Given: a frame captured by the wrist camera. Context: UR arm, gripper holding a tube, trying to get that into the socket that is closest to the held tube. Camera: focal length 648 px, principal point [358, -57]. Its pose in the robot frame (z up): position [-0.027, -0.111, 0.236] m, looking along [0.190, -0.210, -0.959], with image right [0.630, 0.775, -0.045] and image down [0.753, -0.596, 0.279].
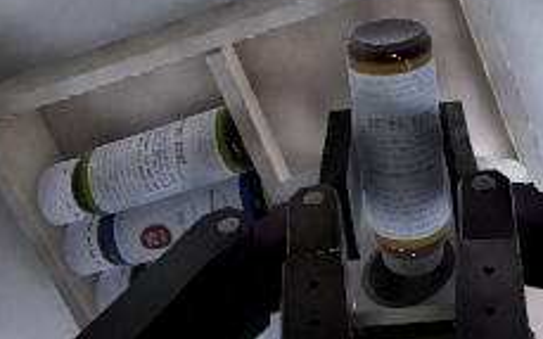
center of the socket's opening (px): [407, 266]
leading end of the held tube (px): [412, 253]
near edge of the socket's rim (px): [419, 296]
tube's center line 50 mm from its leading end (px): [395, 100]
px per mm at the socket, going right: 3.4
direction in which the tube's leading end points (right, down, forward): [0.12, 0.97, 0.23]
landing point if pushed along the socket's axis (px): [414, 259]
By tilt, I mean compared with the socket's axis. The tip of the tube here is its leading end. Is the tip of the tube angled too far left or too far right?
Too far left
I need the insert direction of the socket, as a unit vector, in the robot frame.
[0.94, -0.33, 0.00]
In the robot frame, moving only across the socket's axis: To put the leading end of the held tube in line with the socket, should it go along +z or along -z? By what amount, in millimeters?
+z, 2.2 mm
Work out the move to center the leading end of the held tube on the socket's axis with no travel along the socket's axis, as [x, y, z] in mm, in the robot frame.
[-0.8, -2.1, 2.2]
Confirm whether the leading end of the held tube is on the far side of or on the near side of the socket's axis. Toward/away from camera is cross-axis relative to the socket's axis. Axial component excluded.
far side
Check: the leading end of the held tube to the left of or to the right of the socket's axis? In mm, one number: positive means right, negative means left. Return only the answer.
2.7
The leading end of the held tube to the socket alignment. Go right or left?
left
